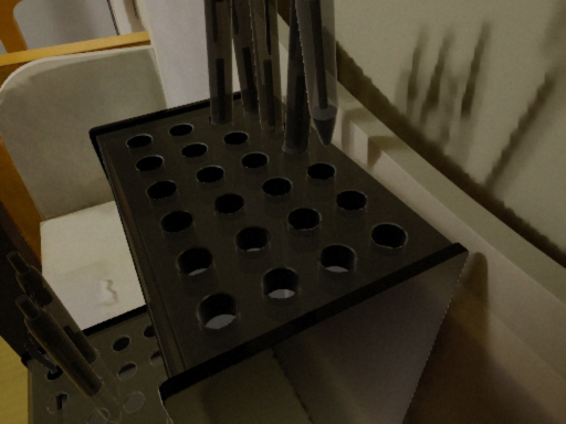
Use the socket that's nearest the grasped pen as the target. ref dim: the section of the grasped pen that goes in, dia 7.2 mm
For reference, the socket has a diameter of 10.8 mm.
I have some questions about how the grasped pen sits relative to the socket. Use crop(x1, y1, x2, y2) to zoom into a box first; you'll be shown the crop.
crop(260, 40, 440, 220)
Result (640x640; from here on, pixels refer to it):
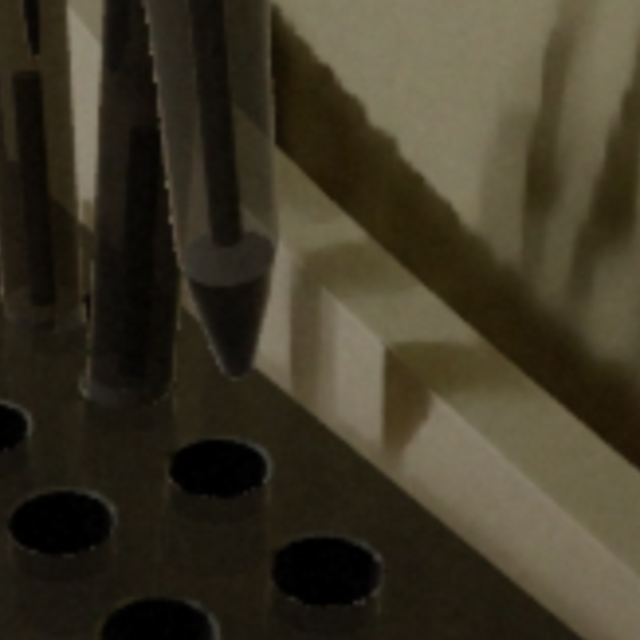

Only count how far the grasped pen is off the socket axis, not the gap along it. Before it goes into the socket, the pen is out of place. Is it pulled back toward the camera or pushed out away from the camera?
Pushed out

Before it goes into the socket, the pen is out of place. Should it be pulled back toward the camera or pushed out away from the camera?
Pulled back

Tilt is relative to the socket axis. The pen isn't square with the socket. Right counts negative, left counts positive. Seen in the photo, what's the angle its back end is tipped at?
6°

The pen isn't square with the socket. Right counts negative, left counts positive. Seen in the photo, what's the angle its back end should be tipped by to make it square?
-6°

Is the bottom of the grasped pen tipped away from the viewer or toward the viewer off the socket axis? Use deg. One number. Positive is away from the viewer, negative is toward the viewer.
9

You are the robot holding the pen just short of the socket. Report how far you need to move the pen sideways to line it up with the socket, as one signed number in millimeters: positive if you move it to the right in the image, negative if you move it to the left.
-1.7 mm

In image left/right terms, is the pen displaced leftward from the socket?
No

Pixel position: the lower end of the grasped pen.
(237, 372)

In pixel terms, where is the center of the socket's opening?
(217, 466)

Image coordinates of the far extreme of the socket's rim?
(219, 438)

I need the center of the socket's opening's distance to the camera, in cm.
15.3 cm

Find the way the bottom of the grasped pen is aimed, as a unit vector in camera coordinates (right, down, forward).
[0.15, 0.64, 0.75]

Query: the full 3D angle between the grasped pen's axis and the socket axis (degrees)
11
